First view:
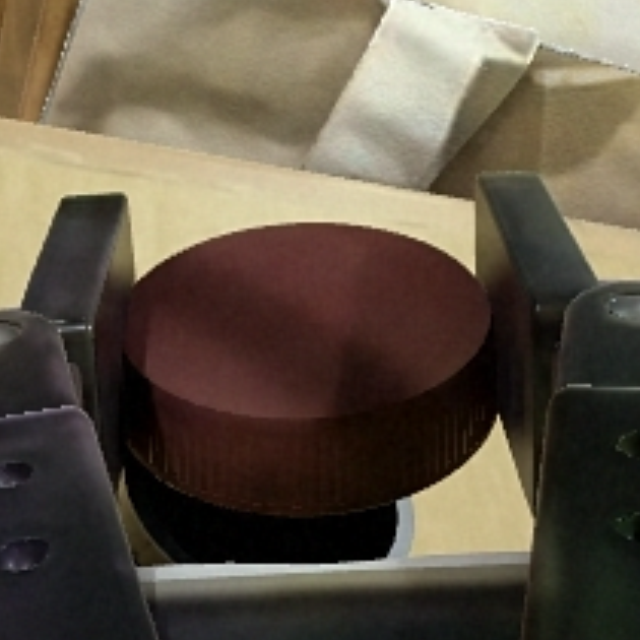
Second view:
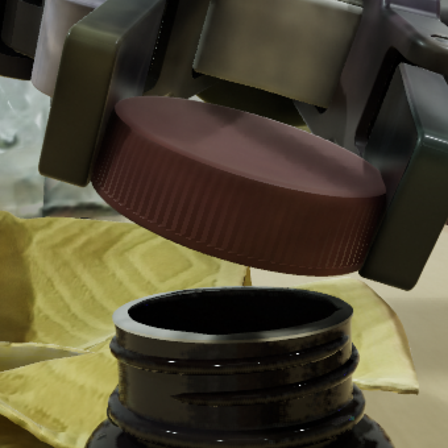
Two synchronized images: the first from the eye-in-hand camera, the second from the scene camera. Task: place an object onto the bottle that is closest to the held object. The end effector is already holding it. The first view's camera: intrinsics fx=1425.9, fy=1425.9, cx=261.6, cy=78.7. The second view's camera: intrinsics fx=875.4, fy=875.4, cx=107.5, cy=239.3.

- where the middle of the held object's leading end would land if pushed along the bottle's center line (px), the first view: (269, 480)
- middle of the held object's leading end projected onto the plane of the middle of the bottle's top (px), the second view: (232, 308)
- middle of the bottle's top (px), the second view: (230, 308)
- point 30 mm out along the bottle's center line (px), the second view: (222, 102)
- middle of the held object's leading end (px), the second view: (229, 210)
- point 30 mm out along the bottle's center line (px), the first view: (354, 288)
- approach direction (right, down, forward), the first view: [-0.29, 0.81, 0.51]
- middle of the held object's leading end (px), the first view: (307, 392)
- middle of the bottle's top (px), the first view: (271, 480)
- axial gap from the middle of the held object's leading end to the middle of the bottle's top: 14 mm
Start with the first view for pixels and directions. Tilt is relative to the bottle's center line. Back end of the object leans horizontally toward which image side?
Left
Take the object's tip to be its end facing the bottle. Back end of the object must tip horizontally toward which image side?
Right
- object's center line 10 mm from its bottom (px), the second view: (249, 145)
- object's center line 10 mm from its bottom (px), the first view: (303, 313)
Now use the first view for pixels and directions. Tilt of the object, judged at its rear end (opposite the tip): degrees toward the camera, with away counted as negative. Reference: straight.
-4.4°
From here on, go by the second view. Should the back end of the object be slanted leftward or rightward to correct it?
It should be slanted leftward.
